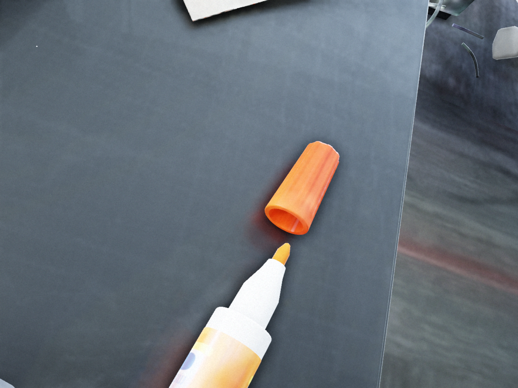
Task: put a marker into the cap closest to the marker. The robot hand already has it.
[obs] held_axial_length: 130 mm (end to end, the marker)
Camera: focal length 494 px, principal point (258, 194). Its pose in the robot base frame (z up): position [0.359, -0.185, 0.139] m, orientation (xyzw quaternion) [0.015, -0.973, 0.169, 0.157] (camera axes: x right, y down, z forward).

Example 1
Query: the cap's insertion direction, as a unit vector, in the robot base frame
[-0.51, -0.86, 0.00]
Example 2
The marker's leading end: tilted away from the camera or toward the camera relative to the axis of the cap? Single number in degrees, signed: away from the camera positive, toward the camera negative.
+0.8
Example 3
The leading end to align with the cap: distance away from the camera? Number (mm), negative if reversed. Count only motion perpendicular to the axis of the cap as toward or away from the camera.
+7
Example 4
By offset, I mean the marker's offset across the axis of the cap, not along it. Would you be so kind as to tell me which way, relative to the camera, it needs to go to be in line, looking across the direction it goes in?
Away from the camera
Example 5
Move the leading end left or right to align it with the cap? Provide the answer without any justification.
left
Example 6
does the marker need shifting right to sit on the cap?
no
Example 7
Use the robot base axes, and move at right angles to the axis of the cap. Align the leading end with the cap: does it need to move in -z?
yes
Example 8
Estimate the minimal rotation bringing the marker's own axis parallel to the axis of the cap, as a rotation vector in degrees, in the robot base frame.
[-1, 0, 0]
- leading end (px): (288, 243)
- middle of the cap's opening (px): (285, 220)
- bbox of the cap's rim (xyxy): [268, 208, 303, 232]
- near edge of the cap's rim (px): (289, 213)
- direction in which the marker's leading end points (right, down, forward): [0.47, -0.76, 0.45]
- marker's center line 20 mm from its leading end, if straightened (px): (253, 306)
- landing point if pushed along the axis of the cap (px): (302, 217)
